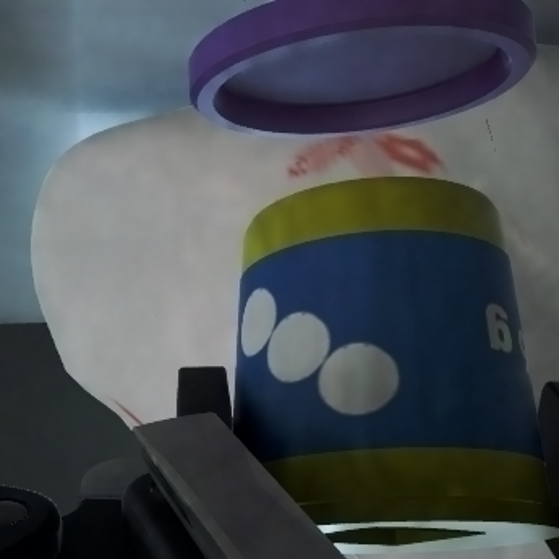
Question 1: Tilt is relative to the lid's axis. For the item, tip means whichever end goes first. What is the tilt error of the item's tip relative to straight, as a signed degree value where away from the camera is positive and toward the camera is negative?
+10°
